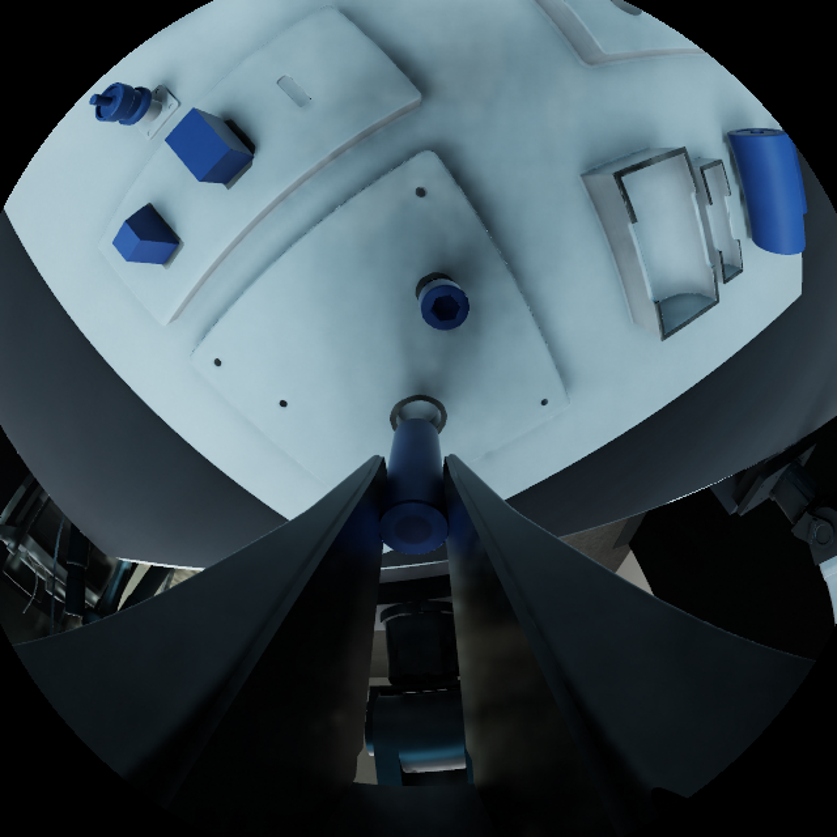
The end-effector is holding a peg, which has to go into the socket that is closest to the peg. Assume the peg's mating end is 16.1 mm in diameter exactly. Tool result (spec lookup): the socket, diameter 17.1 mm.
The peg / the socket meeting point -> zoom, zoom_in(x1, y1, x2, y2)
zoom_in(340, 370, 580, 610)
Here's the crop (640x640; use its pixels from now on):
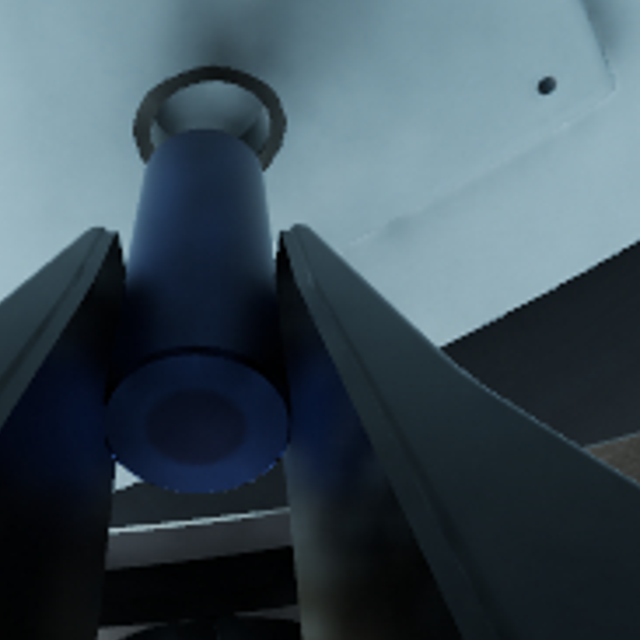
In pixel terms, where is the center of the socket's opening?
(211, 131)
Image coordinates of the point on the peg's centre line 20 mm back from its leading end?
(202, 256)
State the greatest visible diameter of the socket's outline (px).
120 px
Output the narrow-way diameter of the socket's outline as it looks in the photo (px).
94 px
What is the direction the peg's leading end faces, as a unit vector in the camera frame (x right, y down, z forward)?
[0.00, -0.34, 0.94]
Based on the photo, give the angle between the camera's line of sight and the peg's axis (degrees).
24°
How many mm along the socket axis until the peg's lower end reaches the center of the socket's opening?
12 mm
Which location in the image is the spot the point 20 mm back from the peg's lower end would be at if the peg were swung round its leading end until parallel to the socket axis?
(216, 294)
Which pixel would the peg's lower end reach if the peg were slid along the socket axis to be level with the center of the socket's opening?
(197, 131)
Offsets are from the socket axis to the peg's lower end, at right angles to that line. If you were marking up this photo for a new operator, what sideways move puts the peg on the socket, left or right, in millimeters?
Right, 2 mm
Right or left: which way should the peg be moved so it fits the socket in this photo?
right
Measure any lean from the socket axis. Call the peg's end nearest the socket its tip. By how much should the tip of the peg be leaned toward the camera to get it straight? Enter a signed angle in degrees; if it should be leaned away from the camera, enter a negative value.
16°
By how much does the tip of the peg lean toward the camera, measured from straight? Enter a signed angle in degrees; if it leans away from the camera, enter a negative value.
-16°
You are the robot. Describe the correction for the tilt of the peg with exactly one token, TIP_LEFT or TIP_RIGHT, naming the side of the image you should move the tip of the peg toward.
TIP_LEFT
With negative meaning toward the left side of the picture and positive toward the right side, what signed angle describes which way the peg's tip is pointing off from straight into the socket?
+3°
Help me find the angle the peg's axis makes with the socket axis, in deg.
16°
